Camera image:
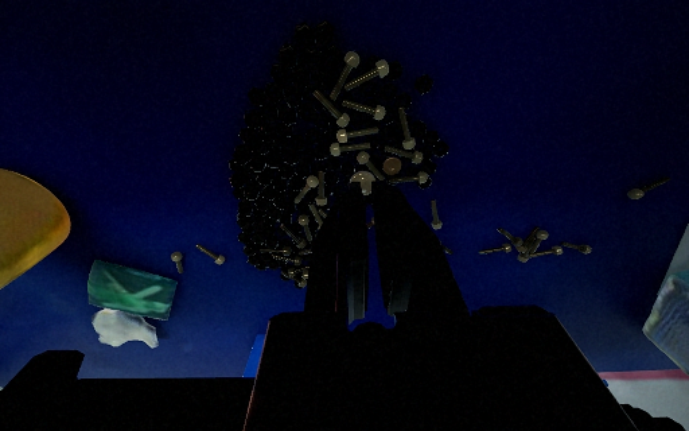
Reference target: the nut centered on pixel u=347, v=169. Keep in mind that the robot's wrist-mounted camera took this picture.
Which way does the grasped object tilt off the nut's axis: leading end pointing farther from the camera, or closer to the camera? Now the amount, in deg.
Unclear from this view: somewhere between 6 degrees closer and 26 degrees farther. I'd look again from closer, or from another side.
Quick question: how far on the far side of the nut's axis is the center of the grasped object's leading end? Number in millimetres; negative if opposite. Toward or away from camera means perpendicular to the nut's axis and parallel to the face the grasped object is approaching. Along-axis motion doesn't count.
-4.3
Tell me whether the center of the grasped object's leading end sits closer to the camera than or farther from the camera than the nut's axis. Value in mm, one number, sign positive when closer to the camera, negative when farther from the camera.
+4.3
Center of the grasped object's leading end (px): (362, 182)
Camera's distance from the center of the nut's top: 13.7 cm
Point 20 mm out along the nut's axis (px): (349, 187)
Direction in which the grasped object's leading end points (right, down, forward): [-0.02, -0.59, 0.81]
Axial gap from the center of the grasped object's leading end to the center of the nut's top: 25.7 mm
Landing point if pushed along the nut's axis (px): (358, 160)
